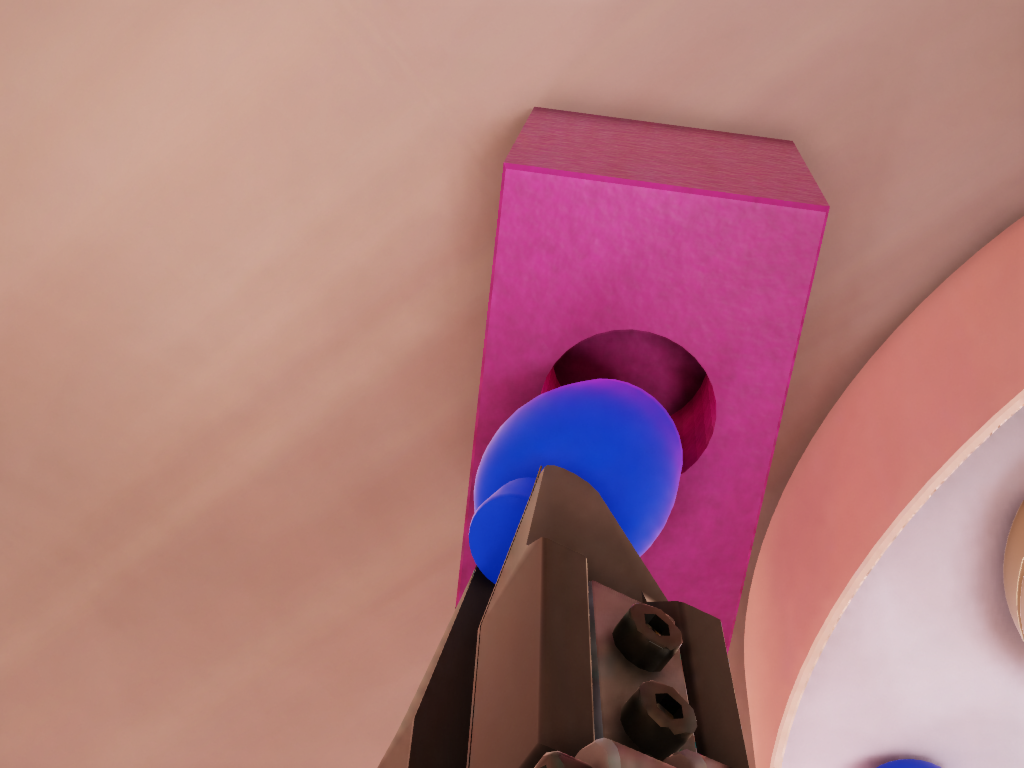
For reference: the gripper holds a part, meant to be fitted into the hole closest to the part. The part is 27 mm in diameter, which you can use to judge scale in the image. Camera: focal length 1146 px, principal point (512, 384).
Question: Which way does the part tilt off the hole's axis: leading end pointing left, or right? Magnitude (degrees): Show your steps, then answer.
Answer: Leading end at (611, 449)
10 mm back along its center line: (591, 469)
If it were straight, that would be at (608, 479)
The difference has a component of 18.0 px left
At about 6.8 px/mm, that's 18.0 / 6.8 = 2.6 mm
Its tail end leans asin(2.6 / 10) = 15° that way, so its leading end points right
Answer: 15° right
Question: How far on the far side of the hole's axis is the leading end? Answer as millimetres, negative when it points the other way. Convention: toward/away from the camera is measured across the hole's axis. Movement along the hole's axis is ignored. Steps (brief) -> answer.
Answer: Leading end at (611, 449), hole at (627, 412)
Gap along the axis ≈ 5.0 mm
Pushed straight in, it lands at (612, 435)
Its miss has a component of 24.2 px away from the camera
Scale that way ≈ 5.71 px/mm
Offset = 24.2 / 5.71 = 4.2 mm
Answer: 4.2
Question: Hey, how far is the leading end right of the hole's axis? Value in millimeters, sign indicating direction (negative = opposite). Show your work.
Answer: Leading end at (611, 449), hole at (627, 412)
Gap along the axis ≈ 5.0 mm
Pushed straight in, it lands at (612, 435)
Its miss has a component of 13.4 px left
Scale that way ≈ 6.33 px/mm
Offset = 13.4 / 6.33 = 2.1 mm
Answer: -2.1
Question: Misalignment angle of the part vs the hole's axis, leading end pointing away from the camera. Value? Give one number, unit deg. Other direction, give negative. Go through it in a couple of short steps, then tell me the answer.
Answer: Leading end at (611, 449)
10 mm back along its center line: (591, 469)
If it were straight, that would be at (608, 479)
The difference has a component of 7.7 px towards the camera
At about 6.02 px/mm, that's 7.7 / 6.02 = 1.3 mm
Its tail end leans asin(1.3 / 10) = 7° that way, so its leading end points away from the camera
Answer: 7
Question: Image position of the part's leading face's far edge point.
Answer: (604, 518)
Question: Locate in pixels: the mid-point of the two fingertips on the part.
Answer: (532, 519)
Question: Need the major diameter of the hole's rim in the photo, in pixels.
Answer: 178
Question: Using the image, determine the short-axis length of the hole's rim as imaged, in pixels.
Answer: 160
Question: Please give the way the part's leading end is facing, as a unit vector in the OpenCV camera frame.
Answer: [0.37, -0.24, 0.90]
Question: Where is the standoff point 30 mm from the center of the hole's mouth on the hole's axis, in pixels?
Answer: (622, 504)
